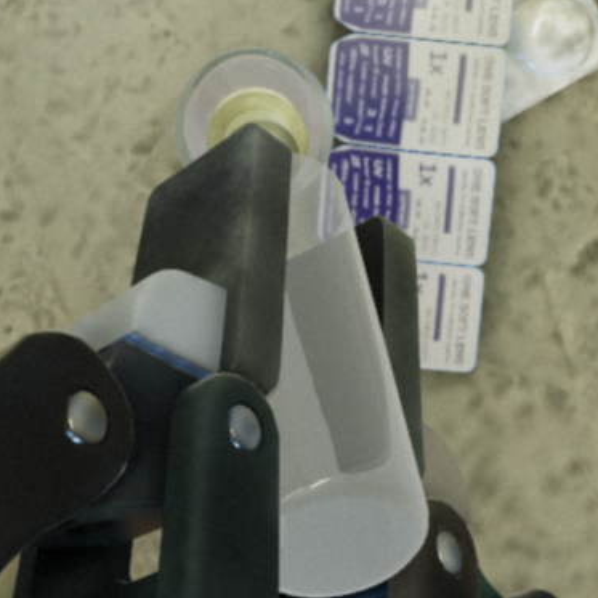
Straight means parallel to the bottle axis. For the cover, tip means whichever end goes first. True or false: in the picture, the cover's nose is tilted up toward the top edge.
True

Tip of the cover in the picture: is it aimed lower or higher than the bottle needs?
higher

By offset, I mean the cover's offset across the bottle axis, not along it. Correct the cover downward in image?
No

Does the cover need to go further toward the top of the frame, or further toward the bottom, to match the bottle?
Further toward the top

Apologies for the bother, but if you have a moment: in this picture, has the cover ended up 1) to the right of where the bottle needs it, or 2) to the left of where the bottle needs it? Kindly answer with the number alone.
1

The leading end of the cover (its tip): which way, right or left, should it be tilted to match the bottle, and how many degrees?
Right, 5°
